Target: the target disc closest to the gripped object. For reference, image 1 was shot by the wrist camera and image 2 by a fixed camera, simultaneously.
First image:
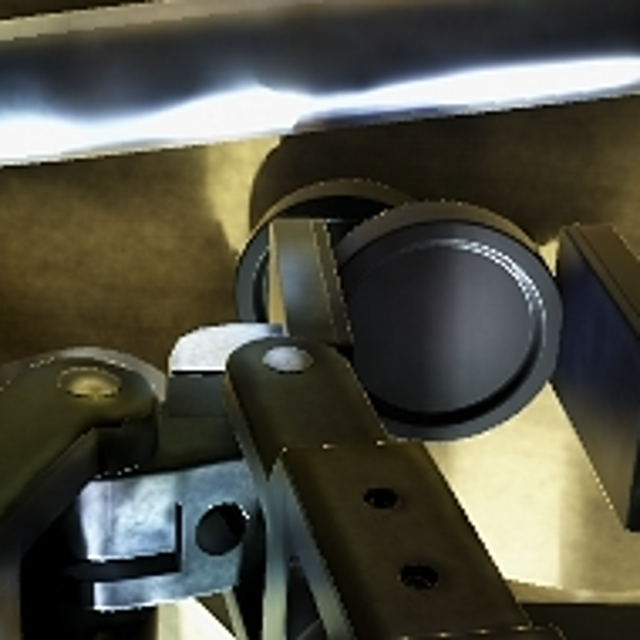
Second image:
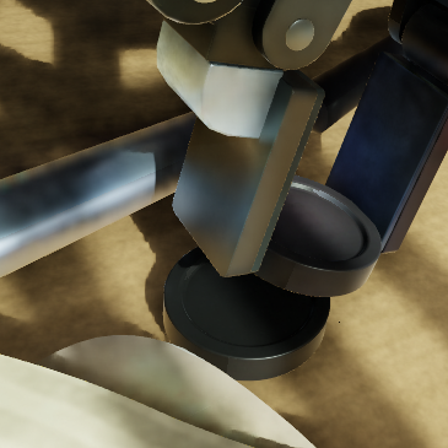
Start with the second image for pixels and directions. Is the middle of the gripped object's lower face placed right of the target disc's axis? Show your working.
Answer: Leading end at (295, 243), target disc at (249, 291)
Gap along the axis ≈ 5.8 mm
Pushed straight on, it lands at (291, 263)
Its miss has a component of 37.8 px right
Scale that way ≈ 5.04 px/mm
Offset = 37.8 / 5.04 = 7.5 mm
Answer: Yes

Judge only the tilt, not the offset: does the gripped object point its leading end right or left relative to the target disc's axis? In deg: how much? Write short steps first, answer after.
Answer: Leading end at (295, 243)
10 mm back along its center line: (313, 202)
If it were straight, that would be at (302, 204)
The difference has a component of 10.3 px right
At about 5.22 px/mm, that's 10.3 / 5.22 = 2.0 mm
Its tail end leans asin(2.0 / 10) = 12° that way, so its leading end points left
Answer: Left, 12°

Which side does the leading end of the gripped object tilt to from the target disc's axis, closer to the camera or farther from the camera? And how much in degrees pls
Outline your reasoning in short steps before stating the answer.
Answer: Leading end at (295, 243)
10 mm back along its center line: (313, 202)
If it were straight, that would be at (302, 204)
The difference has a component of 4.7 px farther from the camera
At about 3.24 px/mm, that's 4.7 / 3.24 = 1.5 mm
Its tail end leans asin(1.5 / 10) = 9° that way, so its leading end points closer to the camera
Answer: Closer, 9°

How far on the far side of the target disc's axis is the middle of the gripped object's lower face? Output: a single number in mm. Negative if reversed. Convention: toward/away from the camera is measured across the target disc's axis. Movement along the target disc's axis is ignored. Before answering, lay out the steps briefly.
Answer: The second image: leading end at (295, 243), target disc at (249, 291)
The first image: leading end at (430, 312), target disc at (346, 303)
Let g be the gap along the axis, d the offset away from the second image's camera, and s the offset to the right in the second image
s ≈ 7.5 mm
In the second image it looks 10.5 mm out along the axis: 0.69 g + 0.73 d - 0.03 s = 10.5
In the first image it looks -2.3 mm out along the axis: 0.46 g - 0.82 d + 0.35 s = -2.3
Solving: g = 5.8 mm, d = 9.2 mm
Answer: +9.2

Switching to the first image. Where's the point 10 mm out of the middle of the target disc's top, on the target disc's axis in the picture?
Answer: (336, 337)

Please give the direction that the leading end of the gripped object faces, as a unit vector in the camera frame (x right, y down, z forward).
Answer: [0.02, -0.38, 0.92]

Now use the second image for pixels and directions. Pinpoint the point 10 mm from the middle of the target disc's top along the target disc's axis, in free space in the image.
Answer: (254, 253)

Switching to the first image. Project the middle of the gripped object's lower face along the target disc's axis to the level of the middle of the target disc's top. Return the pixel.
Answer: (433, 293)
